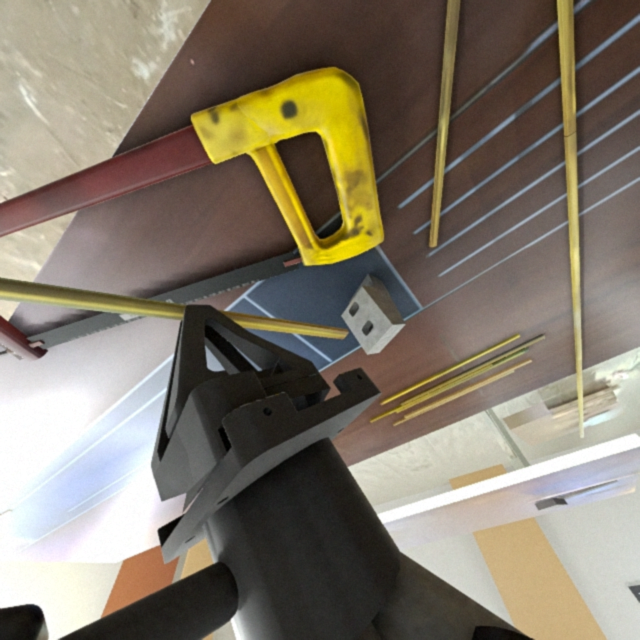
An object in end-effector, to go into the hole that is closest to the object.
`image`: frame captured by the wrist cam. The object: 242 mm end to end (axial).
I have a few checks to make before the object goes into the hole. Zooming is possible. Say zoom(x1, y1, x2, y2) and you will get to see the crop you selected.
zoom(300, 280, 400, 380)
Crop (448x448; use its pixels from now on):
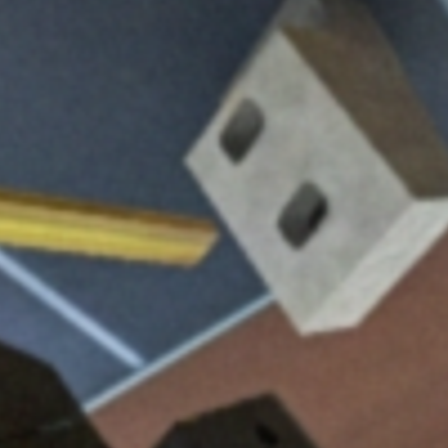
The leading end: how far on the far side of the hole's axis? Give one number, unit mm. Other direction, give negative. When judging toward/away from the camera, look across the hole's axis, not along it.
-2.3
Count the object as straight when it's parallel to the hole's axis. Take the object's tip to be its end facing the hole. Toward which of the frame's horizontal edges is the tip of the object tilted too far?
Toward the bottom edge
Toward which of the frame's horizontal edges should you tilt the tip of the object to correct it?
Toward the top edge
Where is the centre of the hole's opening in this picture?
(302, 215)
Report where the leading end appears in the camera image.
(201, 243)
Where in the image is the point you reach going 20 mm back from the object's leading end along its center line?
(124, 233)
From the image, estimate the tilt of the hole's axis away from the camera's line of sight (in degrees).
41.5
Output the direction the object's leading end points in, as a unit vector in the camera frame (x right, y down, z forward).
[0.79, 0.13, 0.61]
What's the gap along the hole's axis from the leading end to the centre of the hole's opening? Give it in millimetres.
33.2 mm
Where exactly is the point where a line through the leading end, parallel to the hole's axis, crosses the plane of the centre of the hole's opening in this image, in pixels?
(311, 234)
